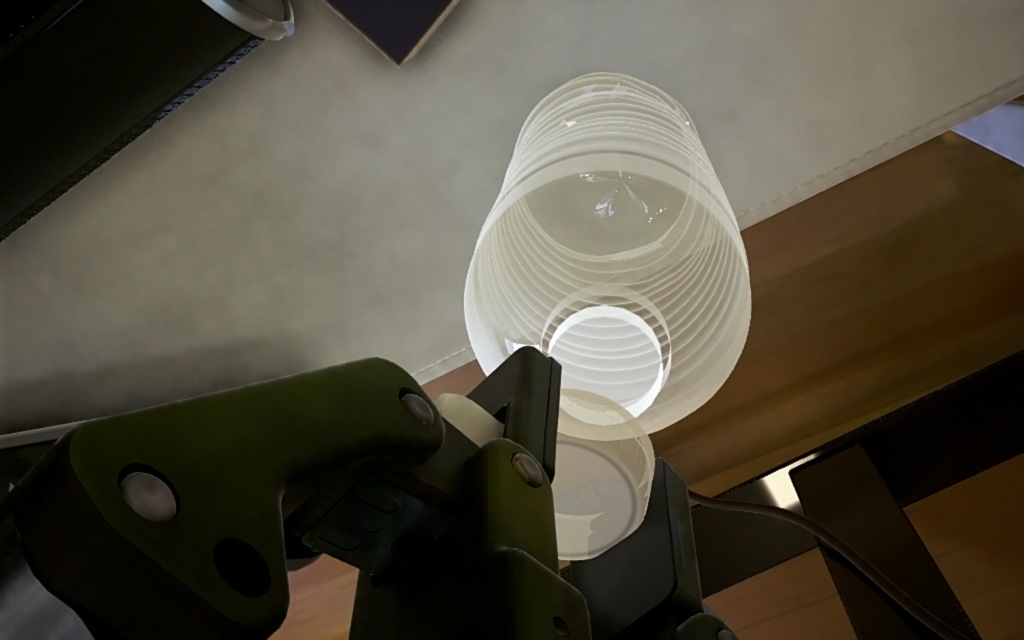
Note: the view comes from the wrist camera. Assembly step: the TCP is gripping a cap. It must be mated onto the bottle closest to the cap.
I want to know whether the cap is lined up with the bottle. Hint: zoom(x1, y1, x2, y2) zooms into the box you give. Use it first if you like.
zoom(390, 150, 800, 560)
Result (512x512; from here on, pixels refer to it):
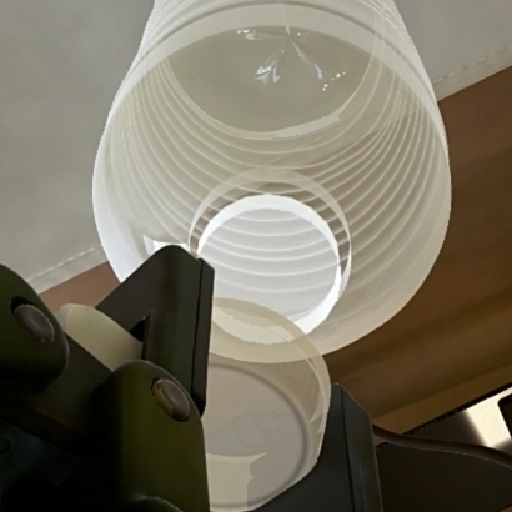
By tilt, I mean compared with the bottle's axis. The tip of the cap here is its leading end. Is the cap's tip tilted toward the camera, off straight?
Yes.
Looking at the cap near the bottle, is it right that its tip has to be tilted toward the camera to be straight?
No
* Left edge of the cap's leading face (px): x=124, y=371
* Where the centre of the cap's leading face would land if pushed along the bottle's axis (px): x=232, y=311
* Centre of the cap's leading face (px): x=226, y=383
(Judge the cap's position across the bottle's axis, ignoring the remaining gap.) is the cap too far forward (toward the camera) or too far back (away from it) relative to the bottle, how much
too far back, 6 mm
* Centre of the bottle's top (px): x=267, y=277
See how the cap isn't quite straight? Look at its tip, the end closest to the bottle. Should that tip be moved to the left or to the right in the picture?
Left
